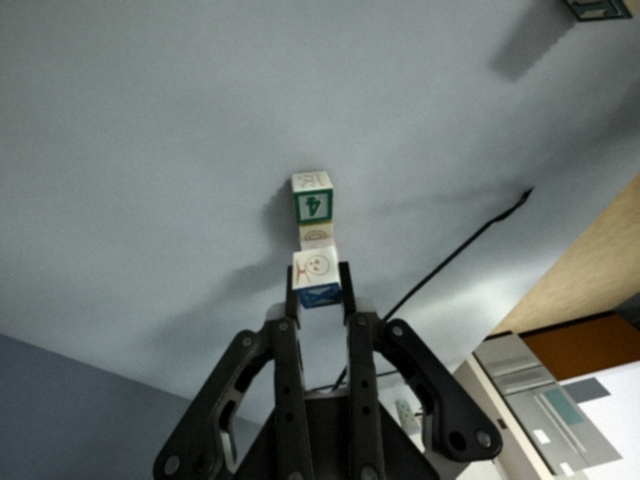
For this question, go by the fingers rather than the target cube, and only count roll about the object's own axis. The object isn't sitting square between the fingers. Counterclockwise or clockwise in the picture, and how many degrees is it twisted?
Counterclockwise, 11°

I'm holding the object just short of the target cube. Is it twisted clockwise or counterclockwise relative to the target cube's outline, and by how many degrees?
Counterclockwise, 12 degrees.

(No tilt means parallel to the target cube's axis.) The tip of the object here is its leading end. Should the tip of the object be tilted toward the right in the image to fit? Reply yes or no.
no

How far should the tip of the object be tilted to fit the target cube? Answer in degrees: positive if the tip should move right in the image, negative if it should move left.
-7°

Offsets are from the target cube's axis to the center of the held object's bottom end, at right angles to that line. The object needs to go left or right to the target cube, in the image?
Right

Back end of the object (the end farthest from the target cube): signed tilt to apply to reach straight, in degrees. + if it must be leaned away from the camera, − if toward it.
-4°
